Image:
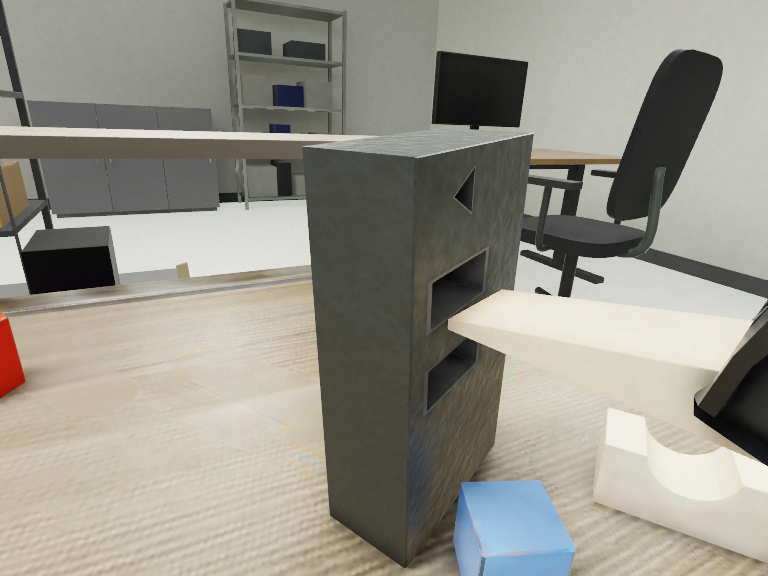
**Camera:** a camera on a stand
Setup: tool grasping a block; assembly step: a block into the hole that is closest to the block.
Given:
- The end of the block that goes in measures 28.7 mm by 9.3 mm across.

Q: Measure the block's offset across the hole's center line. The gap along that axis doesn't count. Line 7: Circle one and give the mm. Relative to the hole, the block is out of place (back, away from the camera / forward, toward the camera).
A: Back, away from the camera, 3 mm
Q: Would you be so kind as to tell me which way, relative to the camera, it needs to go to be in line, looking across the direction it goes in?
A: Toward the camera
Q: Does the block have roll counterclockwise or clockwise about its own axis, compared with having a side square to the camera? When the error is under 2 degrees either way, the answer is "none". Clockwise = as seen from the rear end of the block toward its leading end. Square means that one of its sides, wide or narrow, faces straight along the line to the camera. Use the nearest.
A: Counterclockwise
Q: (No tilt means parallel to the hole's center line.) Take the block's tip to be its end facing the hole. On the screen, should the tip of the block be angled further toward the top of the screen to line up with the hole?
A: Yes
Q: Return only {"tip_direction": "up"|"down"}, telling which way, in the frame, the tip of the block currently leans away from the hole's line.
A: {"tip_direction": "down"}
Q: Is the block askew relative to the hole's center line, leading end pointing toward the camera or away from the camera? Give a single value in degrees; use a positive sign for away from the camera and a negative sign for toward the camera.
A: +11
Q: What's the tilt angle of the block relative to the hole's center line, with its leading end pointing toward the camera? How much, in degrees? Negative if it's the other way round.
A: -11
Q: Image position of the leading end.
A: [475, 307]
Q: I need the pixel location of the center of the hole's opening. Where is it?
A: [460, 287]
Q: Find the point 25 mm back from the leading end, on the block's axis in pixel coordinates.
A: [552, 327]
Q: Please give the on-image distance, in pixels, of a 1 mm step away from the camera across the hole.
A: 1.3
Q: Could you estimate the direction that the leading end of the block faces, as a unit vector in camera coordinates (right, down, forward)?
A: [-0.69, -0.18, 0.70]
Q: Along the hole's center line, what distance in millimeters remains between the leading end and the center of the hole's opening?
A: 5 mm
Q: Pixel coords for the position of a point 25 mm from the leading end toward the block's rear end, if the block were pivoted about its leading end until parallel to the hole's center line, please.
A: [557, 331]
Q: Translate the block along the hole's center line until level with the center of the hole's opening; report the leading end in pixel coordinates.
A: [460, 303]
